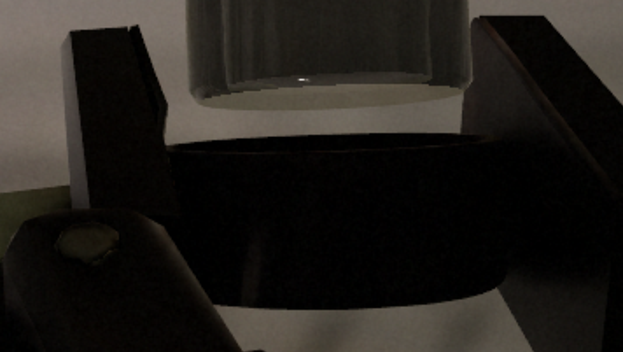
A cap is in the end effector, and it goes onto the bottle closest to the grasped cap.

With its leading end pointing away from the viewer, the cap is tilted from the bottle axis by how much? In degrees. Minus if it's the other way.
-7
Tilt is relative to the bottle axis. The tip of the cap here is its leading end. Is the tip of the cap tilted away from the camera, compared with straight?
No
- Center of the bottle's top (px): (327, 100)
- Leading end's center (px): (328, 142)
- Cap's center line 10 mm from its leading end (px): (332, 256)
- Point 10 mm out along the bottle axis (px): (331, 214)
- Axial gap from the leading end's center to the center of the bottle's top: 4 mm
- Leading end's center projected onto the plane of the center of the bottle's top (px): (327, 100)
